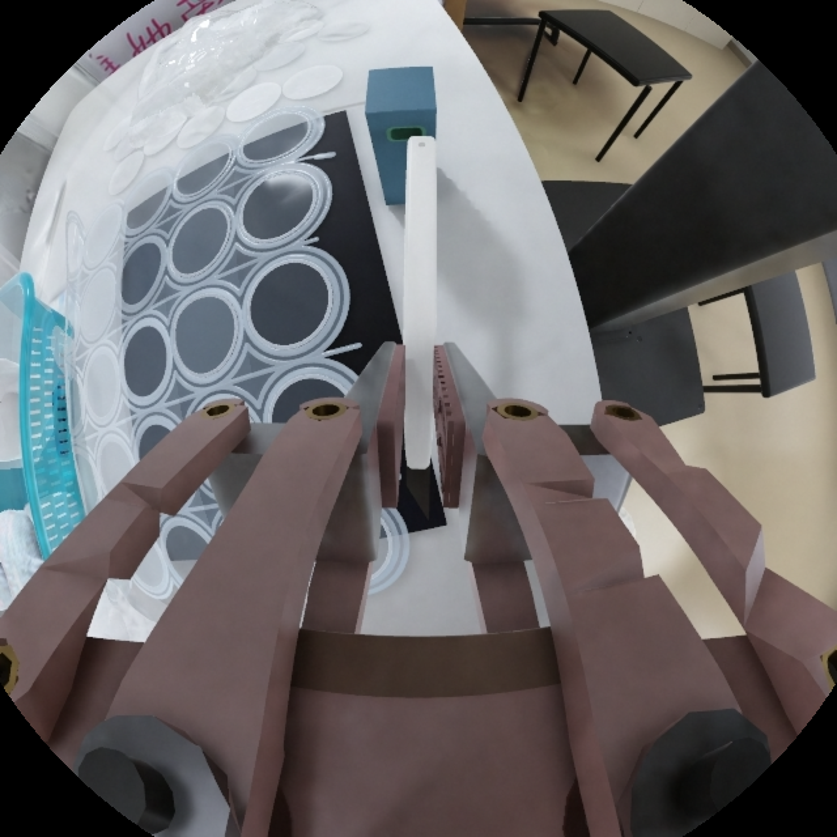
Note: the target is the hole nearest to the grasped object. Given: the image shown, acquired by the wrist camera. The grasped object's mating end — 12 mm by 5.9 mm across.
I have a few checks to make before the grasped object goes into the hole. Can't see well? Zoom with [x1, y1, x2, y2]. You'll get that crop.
[360, 90, 500, 230]
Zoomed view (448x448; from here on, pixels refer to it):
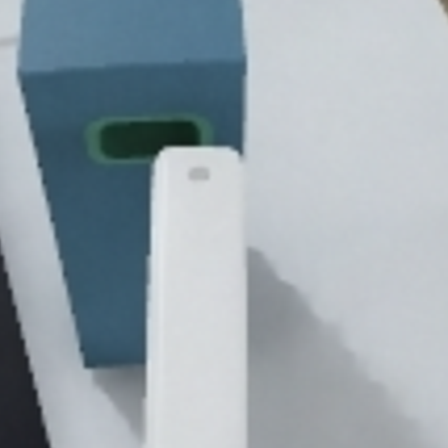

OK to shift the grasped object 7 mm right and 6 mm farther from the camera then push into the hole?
No. That move goes the wrong way. Tilt the grasped object's rear end 2° right, pivoting on its leading end. Shift the grasped object 7 mm left and 6 mm farther from the camera. Then push it straight in.

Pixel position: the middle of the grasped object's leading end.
(199, 153)

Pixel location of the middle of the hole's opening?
(149, 139)

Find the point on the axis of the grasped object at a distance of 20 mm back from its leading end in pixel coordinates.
(198, 256)

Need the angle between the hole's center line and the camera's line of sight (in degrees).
45

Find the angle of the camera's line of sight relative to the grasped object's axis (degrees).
45

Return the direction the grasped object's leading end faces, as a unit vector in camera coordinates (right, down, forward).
[0.01, -1.00, -0.03]

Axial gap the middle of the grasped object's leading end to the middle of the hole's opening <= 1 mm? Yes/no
no

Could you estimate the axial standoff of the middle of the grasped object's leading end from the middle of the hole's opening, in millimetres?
9

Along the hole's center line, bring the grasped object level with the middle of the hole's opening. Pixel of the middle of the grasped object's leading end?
(197, 112)

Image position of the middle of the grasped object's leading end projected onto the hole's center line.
(150, 181)

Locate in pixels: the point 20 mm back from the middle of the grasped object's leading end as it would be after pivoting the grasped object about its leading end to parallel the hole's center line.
(204, 258)
